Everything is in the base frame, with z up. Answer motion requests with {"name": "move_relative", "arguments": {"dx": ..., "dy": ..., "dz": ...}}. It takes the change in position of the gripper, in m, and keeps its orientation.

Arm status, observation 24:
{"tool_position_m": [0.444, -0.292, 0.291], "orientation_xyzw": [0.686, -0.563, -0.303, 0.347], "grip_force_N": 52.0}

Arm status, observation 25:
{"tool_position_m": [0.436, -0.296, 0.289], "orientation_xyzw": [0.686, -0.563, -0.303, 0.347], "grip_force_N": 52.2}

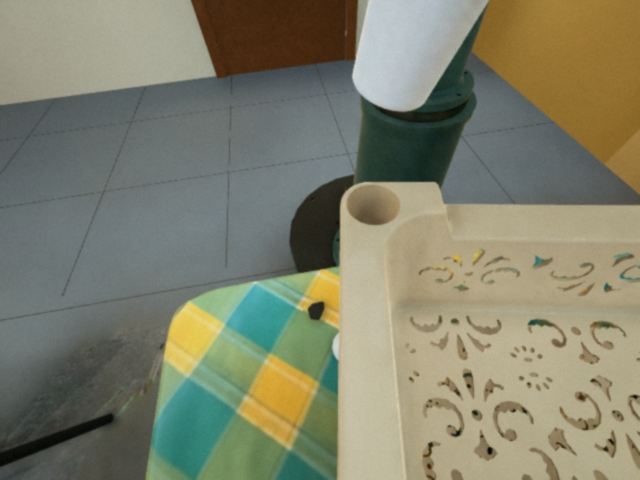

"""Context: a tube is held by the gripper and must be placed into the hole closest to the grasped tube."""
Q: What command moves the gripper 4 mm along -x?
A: {"name": "move_relative", "arguments": {"dx": -0.004, "dy": 0.000, "dz": 0.000}}
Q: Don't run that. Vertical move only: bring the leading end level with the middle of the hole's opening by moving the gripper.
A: {"name": "move_relative", "arguments": {"dx": 0.000, "dy": 0.000, "dz": -0.036}}
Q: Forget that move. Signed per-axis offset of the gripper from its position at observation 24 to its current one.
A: [-0.008, -0.004, -0.002]
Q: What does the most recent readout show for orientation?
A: [0.686, -0.563, -0.303, 0.347]
